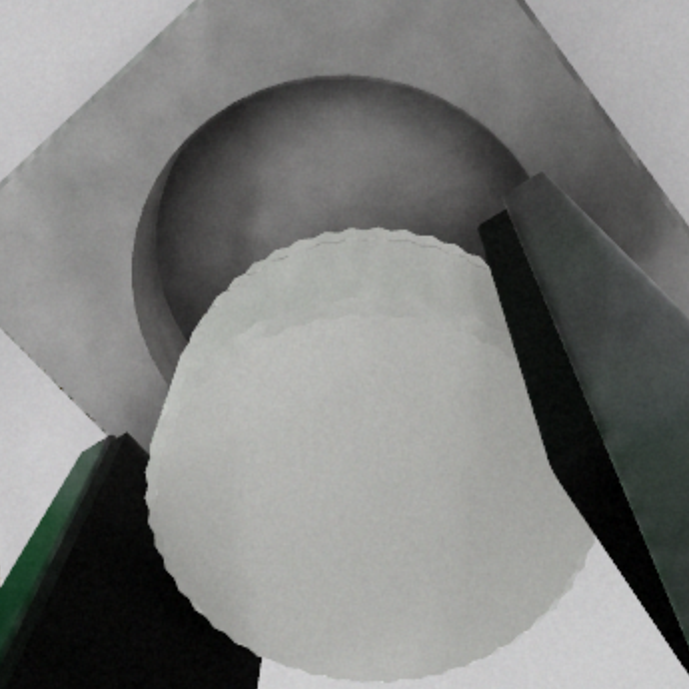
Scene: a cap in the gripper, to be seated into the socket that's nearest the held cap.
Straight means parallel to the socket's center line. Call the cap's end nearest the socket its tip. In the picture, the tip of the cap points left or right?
left

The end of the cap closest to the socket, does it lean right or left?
It leans left.

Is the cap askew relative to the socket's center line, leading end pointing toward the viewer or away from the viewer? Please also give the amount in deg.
0 degrees

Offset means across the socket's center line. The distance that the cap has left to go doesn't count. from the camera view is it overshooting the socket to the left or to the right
to the right

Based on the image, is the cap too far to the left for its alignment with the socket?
No

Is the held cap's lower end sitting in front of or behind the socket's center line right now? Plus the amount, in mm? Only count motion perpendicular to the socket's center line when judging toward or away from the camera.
Behind, 10 mm

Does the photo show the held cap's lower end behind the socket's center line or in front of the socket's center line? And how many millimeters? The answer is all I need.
Behind, 10 mm

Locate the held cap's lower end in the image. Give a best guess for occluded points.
[369, 409]

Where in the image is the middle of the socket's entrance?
[341, 292]

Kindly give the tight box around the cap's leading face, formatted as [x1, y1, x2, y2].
[180, 226, 564, 566]

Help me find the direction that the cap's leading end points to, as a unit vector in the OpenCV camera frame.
[0.06, -0.41, 0.91]

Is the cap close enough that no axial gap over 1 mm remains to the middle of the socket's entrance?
No

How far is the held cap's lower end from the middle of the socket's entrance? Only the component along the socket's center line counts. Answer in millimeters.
4 mm

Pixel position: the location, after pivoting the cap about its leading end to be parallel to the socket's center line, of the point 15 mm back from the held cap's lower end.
[365, 489]

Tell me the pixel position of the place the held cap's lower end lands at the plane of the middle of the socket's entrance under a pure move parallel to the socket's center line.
[370, 389]
